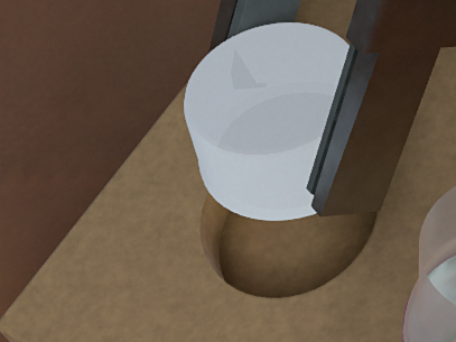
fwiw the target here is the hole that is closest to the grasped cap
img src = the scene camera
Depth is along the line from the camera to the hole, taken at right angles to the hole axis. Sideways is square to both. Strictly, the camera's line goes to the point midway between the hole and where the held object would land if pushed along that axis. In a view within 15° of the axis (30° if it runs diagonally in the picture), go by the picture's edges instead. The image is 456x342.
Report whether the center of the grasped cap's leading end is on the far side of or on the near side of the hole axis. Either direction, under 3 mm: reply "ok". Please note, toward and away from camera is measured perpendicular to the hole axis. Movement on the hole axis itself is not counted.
far side
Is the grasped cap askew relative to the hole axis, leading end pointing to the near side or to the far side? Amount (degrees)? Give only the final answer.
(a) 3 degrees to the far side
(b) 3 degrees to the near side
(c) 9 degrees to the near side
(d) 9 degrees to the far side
c
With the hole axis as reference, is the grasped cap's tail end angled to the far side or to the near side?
far side
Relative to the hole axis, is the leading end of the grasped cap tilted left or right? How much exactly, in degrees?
13 degrees left
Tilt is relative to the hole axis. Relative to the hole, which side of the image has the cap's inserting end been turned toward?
Left
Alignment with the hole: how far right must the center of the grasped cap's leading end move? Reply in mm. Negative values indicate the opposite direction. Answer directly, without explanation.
-8
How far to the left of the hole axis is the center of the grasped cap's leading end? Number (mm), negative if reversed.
-8
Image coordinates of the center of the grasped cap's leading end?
(291,150)
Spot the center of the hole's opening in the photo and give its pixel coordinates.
(288,212)
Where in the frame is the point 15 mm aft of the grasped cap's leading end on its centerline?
(277,103)
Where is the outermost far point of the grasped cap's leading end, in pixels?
(248,96)
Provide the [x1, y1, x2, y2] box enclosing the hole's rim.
[200, 129, 378, 298]
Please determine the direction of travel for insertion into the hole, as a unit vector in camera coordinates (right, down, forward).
[0.33, 0.43, 0.84]
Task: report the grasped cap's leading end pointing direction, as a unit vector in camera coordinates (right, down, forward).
[0.21, 0.64, 0.73]
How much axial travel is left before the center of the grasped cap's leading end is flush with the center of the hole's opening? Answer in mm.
10 mm
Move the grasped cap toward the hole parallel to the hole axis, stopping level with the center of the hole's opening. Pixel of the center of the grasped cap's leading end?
(306,172)
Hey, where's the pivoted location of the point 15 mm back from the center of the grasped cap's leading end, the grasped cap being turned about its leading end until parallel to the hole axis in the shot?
(268,118)
